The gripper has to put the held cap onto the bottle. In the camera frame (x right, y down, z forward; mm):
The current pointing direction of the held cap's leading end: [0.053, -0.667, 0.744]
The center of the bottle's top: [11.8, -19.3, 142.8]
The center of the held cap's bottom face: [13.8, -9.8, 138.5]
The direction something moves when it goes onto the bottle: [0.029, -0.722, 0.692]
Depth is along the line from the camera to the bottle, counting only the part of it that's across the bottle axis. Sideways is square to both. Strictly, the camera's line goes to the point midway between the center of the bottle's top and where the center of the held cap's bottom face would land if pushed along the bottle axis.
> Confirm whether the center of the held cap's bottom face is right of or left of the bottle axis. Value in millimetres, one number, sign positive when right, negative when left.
+1.9

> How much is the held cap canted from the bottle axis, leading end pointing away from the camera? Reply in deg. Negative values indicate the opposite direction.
+4

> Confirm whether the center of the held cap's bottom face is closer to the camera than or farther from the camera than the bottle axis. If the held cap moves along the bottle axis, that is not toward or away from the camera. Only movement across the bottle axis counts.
farther

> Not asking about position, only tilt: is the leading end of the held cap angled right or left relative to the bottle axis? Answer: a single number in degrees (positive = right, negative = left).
+1
